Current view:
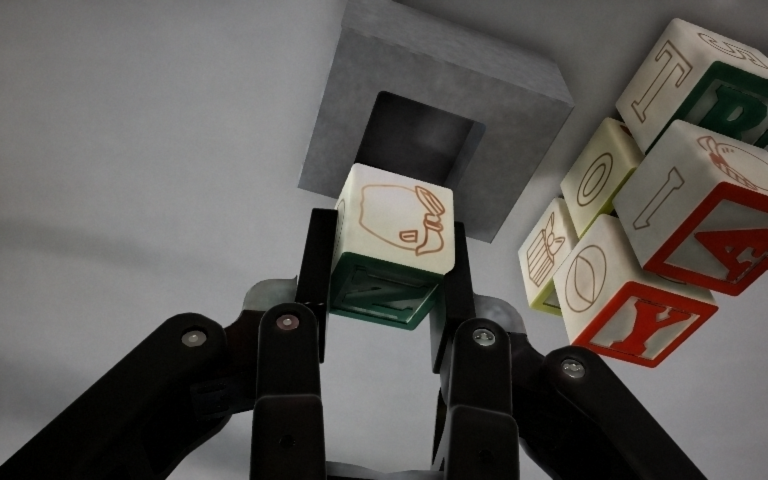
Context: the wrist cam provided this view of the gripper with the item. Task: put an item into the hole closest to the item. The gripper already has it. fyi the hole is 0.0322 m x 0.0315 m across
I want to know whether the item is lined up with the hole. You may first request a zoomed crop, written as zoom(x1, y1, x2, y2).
zoom(260, 60, 620, 420)
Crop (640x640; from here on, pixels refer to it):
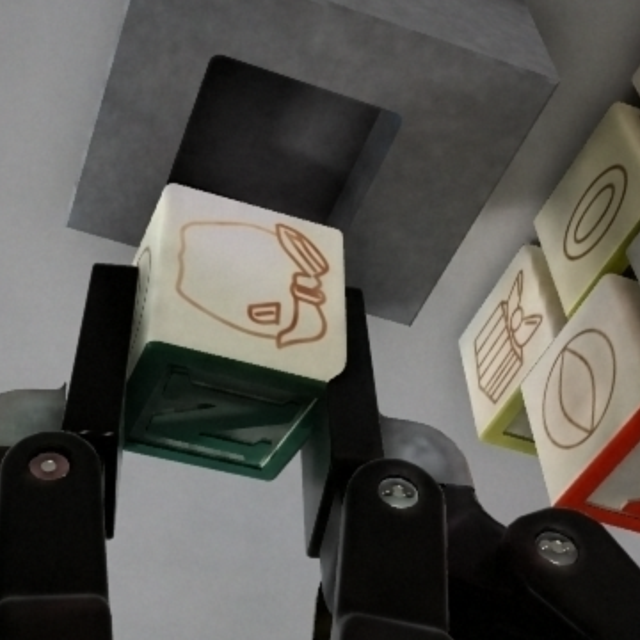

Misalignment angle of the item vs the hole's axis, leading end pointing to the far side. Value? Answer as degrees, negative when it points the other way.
-12

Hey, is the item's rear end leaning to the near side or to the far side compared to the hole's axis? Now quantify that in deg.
12° to the far side

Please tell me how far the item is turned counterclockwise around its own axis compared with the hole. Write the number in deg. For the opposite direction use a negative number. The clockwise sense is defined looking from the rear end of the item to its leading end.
-1

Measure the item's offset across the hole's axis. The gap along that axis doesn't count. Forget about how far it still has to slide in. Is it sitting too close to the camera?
No

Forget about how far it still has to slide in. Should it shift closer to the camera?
Yes

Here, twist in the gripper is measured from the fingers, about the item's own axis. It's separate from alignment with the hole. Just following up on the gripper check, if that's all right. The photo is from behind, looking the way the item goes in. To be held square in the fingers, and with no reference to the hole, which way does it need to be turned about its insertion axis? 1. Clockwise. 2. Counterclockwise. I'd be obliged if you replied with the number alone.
2

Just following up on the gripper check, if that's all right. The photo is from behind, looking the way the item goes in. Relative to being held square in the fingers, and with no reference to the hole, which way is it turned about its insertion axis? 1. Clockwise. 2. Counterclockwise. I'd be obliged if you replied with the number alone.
1

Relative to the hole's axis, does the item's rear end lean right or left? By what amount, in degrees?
0°
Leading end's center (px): (226, 262)
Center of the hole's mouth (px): (274, 169)
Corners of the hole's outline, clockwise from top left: (212, 51), (406, 115), (327, 270), (153, 219)
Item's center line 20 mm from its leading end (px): (220, 361)
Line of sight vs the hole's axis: 32°
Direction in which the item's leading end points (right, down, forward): [0.05, -0.80, 0.60]
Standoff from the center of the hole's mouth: 7.5 mm
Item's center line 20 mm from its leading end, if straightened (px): (221, 343)
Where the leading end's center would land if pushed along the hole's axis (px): (228, 235)
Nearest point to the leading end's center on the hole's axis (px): (274, 195)
